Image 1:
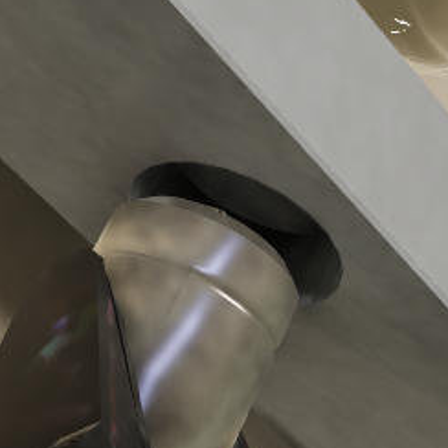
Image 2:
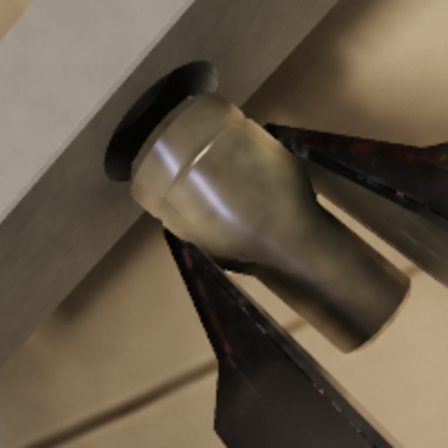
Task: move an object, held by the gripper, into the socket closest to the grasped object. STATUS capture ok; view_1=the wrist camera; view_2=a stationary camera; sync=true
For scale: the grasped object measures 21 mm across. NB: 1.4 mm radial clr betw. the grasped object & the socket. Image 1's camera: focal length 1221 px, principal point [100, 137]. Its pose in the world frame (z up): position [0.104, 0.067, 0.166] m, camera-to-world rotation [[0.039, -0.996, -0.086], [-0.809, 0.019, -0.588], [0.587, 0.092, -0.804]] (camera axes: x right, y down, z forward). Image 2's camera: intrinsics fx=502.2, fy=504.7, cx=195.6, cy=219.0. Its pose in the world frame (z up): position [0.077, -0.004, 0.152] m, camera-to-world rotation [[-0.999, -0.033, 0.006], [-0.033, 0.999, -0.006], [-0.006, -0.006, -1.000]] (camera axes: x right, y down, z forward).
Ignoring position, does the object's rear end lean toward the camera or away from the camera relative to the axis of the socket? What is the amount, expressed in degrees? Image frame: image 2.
Away, 6 degrees

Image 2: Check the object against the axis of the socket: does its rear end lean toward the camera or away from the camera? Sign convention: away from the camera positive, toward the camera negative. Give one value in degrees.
6

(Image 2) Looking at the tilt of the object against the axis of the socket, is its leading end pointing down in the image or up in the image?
Down

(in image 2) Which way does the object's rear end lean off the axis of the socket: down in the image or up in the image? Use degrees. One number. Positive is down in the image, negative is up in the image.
-4

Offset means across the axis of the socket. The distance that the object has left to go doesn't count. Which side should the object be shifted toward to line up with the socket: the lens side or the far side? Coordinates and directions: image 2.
the lens side

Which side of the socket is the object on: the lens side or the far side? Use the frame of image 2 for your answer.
the far side
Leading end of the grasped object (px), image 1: [211, 244]
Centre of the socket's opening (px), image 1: [232, 237]
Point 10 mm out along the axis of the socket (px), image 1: [194, 315]
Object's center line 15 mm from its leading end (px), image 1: [148, 369]
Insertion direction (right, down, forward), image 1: [0.43, -0.74, 0.52]
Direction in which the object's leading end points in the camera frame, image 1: [0.45, -0.79, 0.41]
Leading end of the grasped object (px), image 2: [167, 139]
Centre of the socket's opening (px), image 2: [163, 125]
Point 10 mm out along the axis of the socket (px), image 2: [207, 167]
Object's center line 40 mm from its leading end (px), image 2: [368, 309]
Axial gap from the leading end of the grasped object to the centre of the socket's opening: 2 mm
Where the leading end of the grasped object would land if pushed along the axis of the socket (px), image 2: [161, 133]
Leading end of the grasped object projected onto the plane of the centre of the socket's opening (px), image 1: [217, 231]

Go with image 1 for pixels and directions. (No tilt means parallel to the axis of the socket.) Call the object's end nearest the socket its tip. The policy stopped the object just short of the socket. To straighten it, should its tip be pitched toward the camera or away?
Its tip should be pitched away from the camera.

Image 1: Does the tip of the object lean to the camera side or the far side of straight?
It leans to the camera side, by 7°.
